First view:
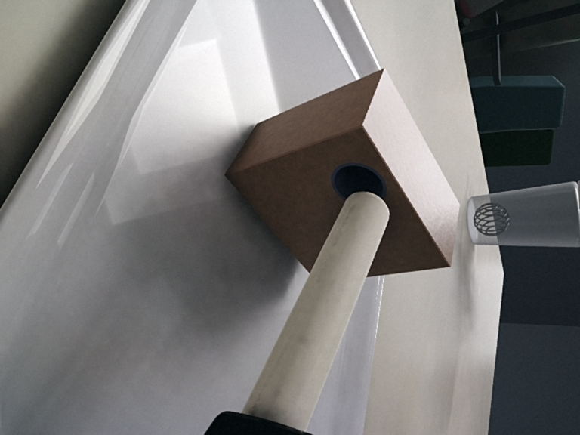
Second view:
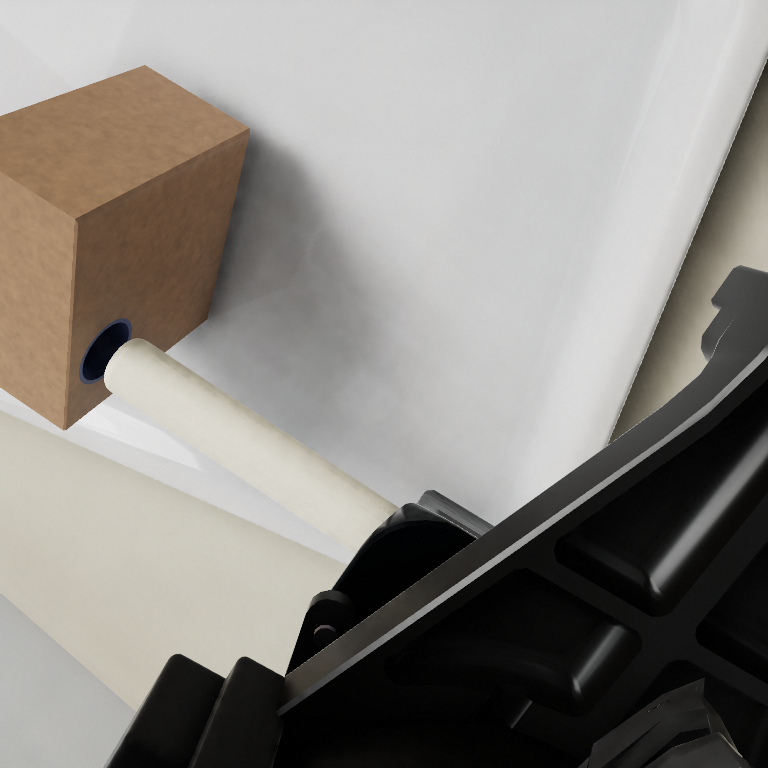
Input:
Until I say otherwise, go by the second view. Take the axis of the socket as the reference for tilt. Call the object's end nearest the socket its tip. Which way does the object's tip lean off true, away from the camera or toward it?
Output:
Toward
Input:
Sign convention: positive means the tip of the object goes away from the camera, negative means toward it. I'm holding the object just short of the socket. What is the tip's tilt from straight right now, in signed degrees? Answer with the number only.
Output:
-5
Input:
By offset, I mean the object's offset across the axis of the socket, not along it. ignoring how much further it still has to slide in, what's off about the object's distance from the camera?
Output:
it's too close
